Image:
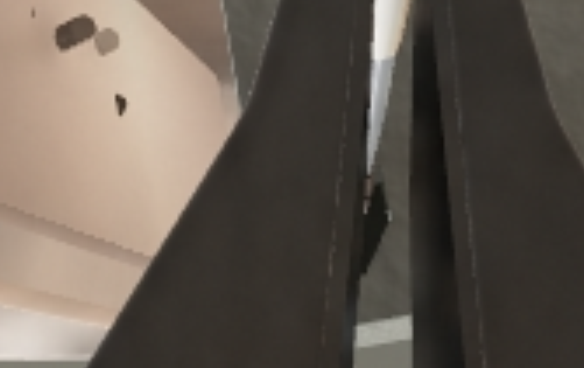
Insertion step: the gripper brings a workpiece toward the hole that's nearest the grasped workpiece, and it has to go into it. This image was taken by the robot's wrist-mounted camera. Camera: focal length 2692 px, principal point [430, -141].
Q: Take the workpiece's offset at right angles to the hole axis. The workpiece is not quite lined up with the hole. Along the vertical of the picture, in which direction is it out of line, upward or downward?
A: Upward
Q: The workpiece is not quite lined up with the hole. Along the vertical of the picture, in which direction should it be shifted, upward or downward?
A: Downward
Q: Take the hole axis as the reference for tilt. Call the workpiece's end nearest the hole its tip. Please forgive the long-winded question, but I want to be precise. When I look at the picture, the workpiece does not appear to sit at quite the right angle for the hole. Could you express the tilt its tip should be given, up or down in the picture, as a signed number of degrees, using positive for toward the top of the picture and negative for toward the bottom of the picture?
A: +9°
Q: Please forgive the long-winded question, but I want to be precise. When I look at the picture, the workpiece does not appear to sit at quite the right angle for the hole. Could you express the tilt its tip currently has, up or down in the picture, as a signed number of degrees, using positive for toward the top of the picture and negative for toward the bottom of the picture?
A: -9°
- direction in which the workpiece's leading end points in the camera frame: [-0.06, 0.39, 0.92]
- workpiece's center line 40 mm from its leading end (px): [379, 44]
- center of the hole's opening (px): [356, 220]
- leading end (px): [360, 184]
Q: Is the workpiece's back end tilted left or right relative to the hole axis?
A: right
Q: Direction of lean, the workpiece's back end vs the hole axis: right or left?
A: right
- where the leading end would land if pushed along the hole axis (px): [361, 194]
